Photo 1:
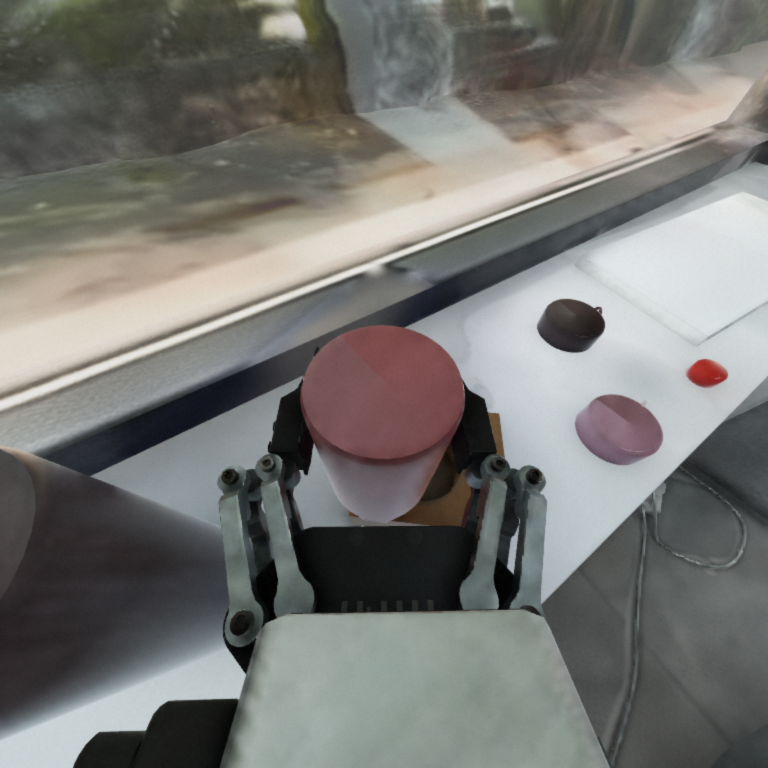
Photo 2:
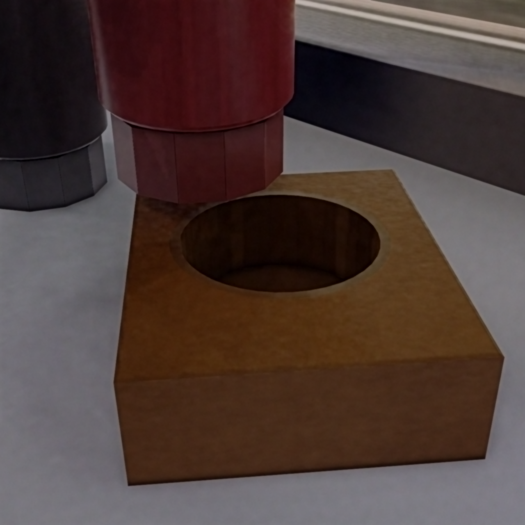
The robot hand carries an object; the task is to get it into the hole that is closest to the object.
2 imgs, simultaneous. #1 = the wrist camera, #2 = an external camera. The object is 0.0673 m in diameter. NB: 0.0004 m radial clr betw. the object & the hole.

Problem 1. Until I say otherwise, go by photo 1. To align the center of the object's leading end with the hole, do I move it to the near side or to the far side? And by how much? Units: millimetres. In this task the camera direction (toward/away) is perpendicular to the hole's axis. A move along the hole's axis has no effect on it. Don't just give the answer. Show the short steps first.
Photo 1: bottom at [379, 480], hole at [421, 459]
Photo 2: bottom at [200, 166], hole at [279, 238]
Let g be the gap along the axis, d the offset away from photo 1's camera, and s the offset to the right in photo 1
s ≈ -30.0 mm
In photo 1 it looks -25.6 mm out along the axis: 0.37 g + 0.92 d + 0.15 s = -25.6
In photo 2 it looks 26.2 mm out along the axis: 0.88 g + 0.01 d - 0.48 s = 26.2
Solving: g = 13.7 mm, d = -28.5 mm
Answer: Far side, 28.5 mm

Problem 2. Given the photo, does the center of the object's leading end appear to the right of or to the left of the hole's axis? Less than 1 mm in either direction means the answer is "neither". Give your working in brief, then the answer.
Bottom at [379, 480], hole at [421, 459]
Gap along the axis ≈ 13.6 mm
Pushed straight in, it lands at [379, 485]
Its miss has a component of 36.7 px left
Scale that way ≈ 1.22 px/mm
Offset = 36.7 / 1.22 = 30.1 mm
Answer: Left

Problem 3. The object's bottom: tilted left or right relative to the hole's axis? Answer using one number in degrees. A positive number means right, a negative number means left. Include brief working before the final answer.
Bottom at [379, 480]
50 mm back along its center line: [380, 456]
If it were straight, that would be at [379, 456]
The difference has a component of 1.0 px right
At about 1.59 px/mm, that's 1.0 / 1.59 = 0.6 mm
Its rear end leans asin(0.6 / 50) = 1° that way, so its bottom points left
Answer: -1
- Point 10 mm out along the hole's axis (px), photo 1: [422, 454]
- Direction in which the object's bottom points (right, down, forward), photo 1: [-0.02, 0.57, 0.82]
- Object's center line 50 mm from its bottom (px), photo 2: [193, 27]
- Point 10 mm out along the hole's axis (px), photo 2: [279, 211]
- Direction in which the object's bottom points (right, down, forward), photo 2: [0.01, 0.85, 0.52]
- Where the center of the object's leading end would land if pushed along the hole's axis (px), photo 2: [202, 199]
